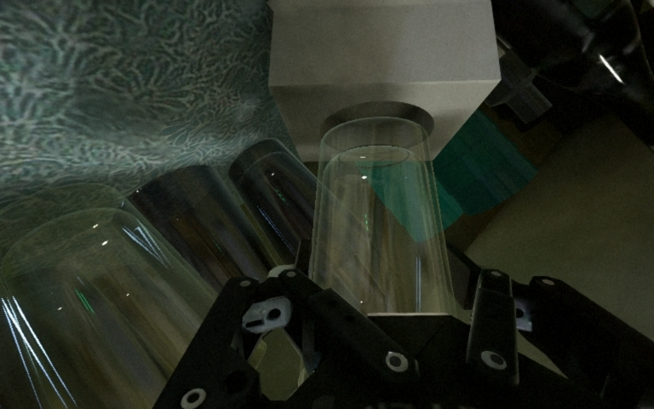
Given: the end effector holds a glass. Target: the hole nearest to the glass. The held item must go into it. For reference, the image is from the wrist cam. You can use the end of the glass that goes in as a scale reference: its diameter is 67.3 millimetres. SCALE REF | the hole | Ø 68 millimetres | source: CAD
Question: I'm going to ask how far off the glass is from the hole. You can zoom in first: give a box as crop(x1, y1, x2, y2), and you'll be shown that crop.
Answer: crop(290, 50, 580, 340)
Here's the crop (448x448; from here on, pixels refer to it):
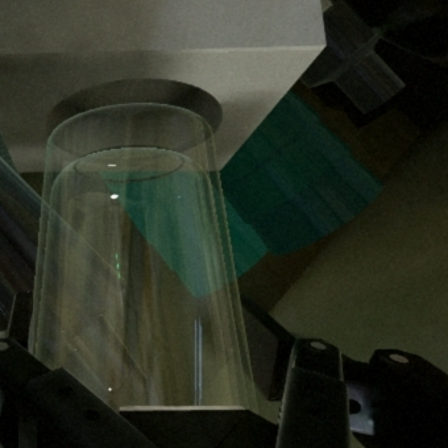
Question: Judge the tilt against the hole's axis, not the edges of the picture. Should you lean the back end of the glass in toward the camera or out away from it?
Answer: toward
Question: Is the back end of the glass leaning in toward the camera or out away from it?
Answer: away
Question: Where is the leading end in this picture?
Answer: (126, 136)
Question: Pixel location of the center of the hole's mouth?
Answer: (130, 128)
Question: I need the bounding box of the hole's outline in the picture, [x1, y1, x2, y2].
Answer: [44, 78, 222, 162]
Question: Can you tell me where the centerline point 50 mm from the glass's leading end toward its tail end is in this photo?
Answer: (130, 261)
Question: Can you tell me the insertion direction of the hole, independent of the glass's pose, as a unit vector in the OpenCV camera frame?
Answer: [0.02, -0.98, 0.21]
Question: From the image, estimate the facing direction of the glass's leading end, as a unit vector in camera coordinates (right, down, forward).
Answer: [-0.01, -0.99, 0.15]
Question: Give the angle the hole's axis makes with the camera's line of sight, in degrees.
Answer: 63.3°
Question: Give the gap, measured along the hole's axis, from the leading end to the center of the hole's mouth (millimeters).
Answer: 3 mm
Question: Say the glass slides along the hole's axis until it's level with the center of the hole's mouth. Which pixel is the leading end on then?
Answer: (126, 130)
